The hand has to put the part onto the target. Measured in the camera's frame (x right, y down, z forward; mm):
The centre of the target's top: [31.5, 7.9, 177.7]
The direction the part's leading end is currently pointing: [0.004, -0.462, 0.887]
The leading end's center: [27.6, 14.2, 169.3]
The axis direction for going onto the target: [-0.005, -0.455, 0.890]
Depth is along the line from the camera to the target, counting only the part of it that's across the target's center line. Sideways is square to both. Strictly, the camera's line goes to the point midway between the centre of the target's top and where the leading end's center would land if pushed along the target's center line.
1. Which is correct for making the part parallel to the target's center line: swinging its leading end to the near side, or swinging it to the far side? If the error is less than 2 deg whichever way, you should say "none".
none
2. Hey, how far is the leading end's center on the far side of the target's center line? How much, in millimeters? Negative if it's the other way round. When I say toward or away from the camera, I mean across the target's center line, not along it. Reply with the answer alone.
0
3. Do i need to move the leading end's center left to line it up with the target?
No
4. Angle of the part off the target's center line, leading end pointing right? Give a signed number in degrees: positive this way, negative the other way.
0.7
